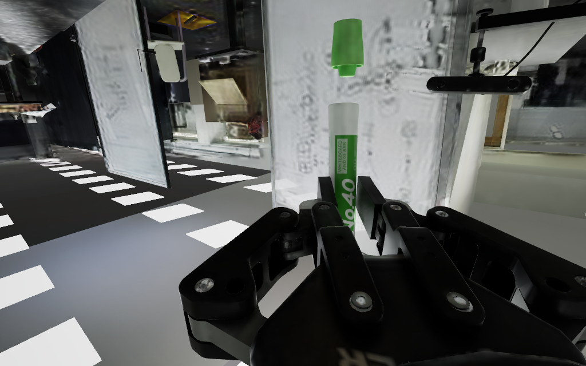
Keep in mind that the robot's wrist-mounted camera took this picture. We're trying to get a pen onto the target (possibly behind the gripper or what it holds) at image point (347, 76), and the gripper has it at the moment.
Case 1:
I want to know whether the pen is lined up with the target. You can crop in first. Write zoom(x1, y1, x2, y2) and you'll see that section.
zoom(280, 40, 400, 160)
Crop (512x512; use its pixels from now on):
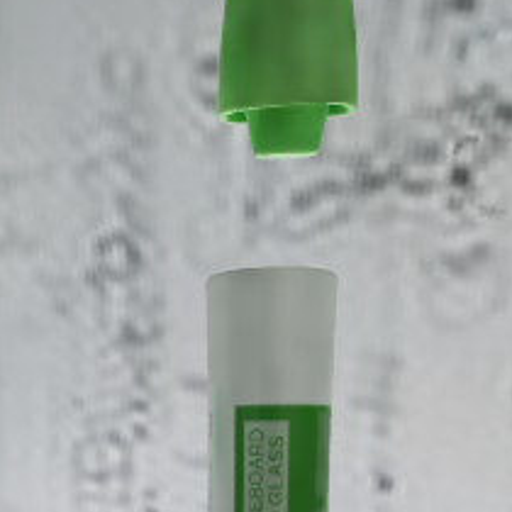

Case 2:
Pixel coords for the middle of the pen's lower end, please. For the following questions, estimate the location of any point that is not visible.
(271, 275)

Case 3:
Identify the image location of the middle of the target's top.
(286, 156)

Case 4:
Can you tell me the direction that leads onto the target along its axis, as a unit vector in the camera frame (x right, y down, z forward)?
[-0.04, -0.96, -0.27]

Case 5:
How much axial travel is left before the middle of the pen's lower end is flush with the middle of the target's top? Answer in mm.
15.7 mm

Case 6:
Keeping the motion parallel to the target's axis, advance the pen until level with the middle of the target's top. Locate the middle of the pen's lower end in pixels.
(272, 157)

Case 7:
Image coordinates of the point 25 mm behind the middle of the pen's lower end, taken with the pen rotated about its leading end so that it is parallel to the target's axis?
(269, 452)

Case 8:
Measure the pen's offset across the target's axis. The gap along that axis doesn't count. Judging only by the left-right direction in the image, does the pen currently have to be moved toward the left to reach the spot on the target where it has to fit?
No

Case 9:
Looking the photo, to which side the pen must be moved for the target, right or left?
Right

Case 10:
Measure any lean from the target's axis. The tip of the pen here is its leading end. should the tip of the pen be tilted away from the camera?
no

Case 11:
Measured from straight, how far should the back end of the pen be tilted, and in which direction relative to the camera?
9°, away from the camera

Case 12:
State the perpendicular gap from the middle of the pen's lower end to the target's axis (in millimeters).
1.8 mm
